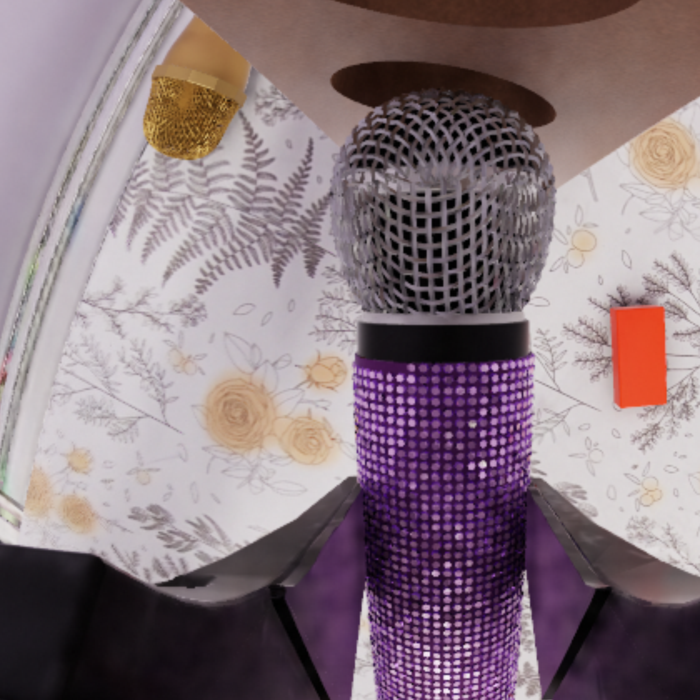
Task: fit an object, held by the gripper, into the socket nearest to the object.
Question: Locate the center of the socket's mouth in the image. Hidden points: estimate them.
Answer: (442, 99)
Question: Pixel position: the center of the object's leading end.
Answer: (442, 93)
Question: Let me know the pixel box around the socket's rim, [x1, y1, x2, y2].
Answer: [330, 61, 555, 129]
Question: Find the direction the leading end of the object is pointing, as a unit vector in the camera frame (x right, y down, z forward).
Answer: [0.00, -0.97, -0.23]
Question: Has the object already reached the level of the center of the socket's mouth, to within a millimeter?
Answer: yes
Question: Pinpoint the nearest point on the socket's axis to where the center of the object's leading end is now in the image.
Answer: (442, 102)
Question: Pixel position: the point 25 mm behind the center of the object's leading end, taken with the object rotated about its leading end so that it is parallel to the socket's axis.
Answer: (424, 196)
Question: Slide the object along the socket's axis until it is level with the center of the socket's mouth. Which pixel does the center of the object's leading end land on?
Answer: (443, 90)
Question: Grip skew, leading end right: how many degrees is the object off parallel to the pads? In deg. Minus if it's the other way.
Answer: 1
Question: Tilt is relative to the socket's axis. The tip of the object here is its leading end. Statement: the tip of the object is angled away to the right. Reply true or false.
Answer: false
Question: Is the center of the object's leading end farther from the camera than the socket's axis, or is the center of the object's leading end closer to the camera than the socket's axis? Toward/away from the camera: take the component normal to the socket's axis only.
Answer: closer
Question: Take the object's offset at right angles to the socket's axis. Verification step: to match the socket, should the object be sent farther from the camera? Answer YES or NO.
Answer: YES
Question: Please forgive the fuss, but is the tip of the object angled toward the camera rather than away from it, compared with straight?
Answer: No
